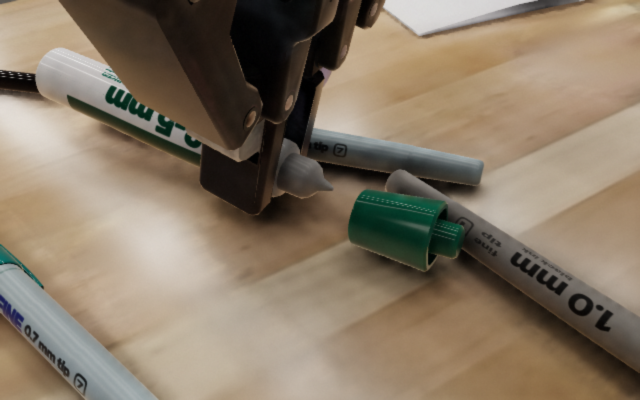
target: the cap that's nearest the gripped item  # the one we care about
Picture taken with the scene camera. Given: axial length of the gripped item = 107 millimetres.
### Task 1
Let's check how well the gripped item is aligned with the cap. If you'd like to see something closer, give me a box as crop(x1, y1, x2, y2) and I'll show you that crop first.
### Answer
crop(220, 90, 420, 290)
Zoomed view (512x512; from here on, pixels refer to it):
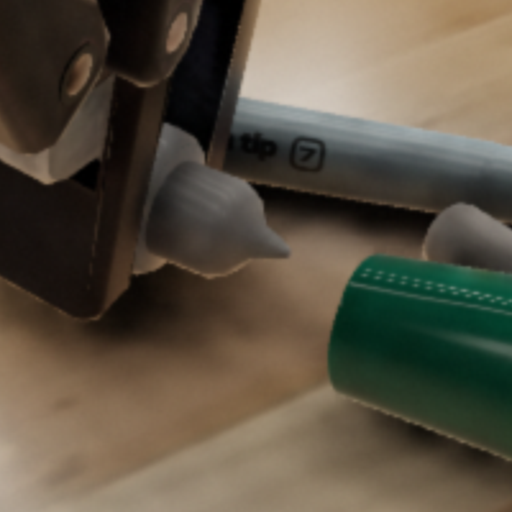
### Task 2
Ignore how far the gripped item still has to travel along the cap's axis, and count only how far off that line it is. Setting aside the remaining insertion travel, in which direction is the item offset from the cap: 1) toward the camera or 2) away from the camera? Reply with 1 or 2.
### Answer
2
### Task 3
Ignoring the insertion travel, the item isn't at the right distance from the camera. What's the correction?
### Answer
Bring it closer to the camera.
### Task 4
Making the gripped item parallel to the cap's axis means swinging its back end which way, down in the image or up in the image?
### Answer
Down
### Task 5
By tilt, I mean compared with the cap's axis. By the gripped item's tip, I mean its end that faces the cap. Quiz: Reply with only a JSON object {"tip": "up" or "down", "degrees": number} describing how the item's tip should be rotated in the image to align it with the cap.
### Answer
{"tip": "up", "degrees": 7}
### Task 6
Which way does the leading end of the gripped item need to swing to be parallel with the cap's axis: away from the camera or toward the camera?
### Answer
Toward
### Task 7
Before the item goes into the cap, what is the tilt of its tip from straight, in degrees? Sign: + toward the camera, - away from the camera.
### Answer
-3°
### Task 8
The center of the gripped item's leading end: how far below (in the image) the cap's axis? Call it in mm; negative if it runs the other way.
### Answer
-5.2
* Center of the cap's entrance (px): (357, 323)
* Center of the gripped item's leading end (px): (289, 254)
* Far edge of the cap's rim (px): (376, 327)
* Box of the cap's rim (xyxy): [330, 260, 383, 386]
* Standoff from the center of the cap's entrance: 11.8 mm
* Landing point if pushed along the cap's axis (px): (386, 281)
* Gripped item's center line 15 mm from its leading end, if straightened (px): (173, 221)
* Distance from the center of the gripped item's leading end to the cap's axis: 7.8 mm
